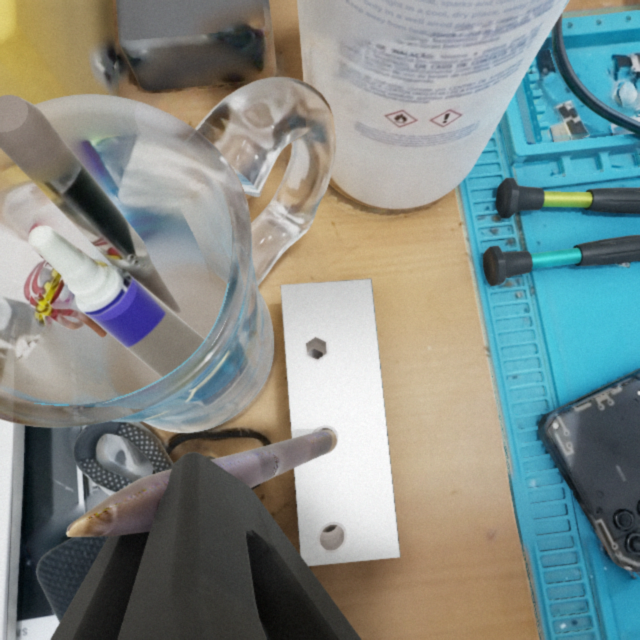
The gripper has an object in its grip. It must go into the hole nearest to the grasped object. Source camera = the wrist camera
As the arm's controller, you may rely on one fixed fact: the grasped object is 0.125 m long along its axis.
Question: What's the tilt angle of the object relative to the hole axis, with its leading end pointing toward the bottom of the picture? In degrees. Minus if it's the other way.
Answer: -3
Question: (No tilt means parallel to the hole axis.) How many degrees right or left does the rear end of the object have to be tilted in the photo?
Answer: 15° right.
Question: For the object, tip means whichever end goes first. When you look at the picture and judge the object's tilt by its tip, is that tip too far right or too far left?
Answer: The tip is too far right.
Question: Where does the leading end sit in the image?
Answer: x=326, y=441
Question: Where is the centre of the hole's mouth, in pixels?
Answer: x=324, y=440
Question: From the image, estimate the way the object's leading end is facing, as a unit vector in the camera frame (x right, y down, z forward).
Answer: [0.23, 0.14, 0.96]
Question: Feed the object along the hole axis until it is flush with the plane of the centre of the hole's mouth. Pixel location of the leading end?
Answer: x=324, y=439
